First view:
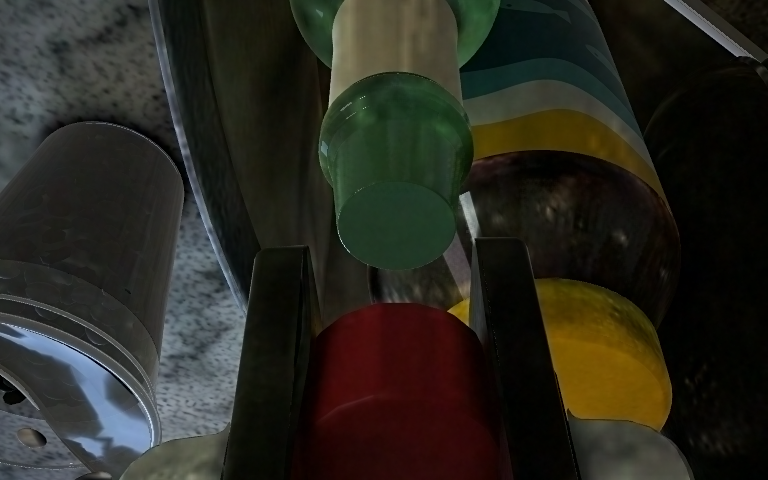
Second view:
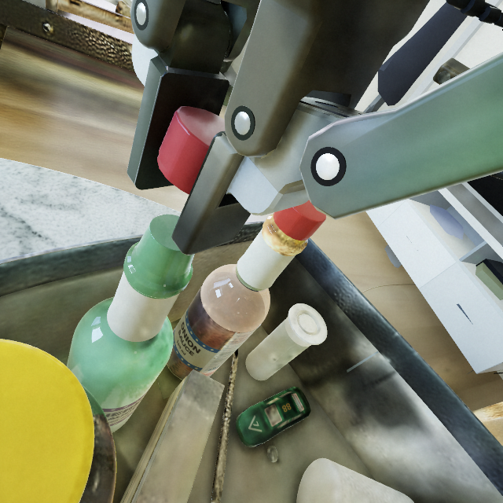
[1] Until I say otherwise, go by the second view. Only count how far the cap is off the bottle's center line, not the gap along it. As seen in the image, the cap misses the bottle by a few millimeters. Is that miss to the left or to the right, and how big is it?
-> To the left, 1.3 mm

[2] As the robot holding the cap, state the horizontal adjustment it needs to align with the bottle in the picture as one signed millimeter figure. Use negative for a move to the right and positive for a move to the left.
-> -1.3 mm

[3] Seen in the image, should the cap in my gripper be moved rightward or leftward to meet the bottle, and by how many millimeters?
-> Rightward, 1.3 mm

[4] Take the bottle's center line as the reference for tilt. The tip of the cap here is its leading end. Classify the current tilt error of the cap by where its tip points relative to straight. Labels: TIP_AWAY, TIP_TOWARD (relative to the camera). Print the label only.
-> TIP_TOWARD

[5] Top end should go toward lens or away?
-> toward

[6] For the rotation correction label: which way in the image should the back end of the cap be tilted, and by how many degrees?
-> Left, 4°

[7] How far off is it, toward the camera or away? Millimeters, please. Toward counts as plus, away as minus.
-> +1.4 mm

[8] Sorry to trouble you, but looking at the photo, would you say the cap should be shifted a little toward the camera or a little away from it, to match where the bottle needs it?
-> away
